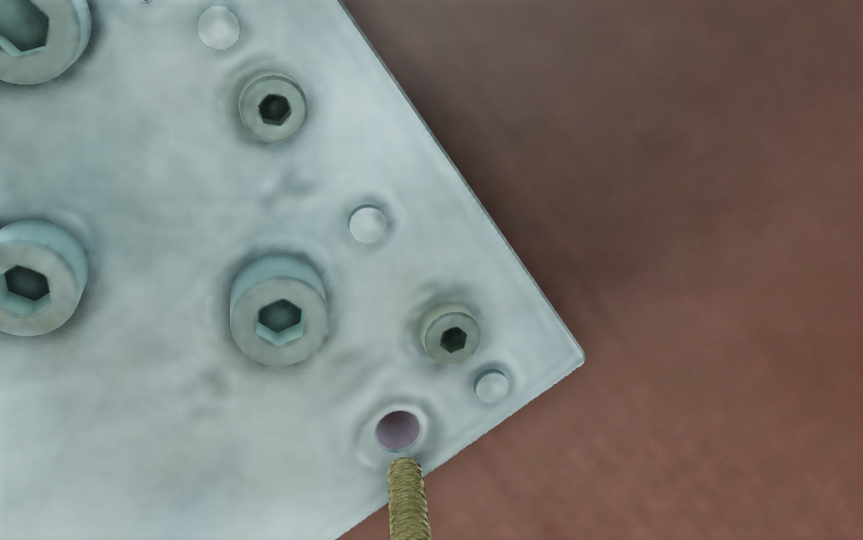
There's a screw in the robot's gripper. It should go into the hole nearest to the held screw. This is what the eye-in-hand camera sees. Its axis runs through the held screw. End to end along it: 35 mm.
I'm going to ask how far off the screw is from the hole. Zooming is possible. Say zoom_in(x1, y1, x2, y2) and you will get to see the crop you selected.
zoom_in(270, 350, 460, 540)
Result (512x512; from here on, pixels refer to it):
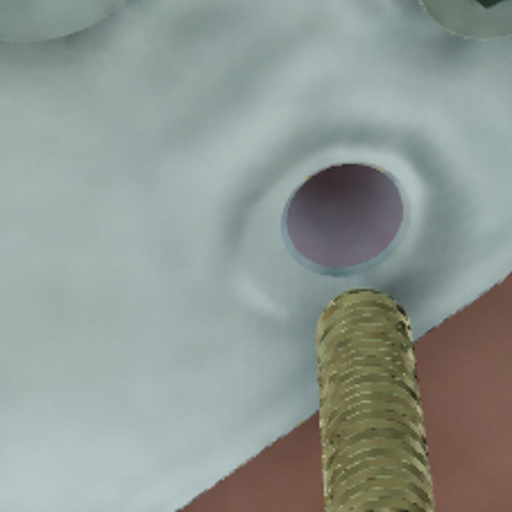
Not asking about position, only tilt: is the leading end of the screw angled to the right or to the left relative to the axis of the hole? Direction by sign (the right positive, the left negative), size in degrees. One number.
6
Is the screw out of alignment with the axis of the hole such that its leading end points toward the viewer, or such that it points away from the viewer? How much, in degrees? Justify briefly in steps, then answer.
Leading end at [362, 320]
10 mm back along its center line: [372, 424]
If it were straight, that would be at [400, 438]
The difference has a component of 21.3 px toward the viewer
At about 17.21 px/mm, that's 21.3 / 17.21 = 1.2 mm
Its rear end leans asin(1.2 / 10) = 7° that way, so its leading end points away from the viewer
Answer: 7° away
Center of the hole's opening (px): [346, 219]
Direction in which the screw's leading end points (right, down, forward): [-0.07, -0.28, 0.96]
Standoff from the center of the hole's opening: 9.2 mm
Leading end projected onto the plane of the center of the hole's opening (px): [333, 226]
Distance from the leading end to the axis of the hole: 0.8 mm
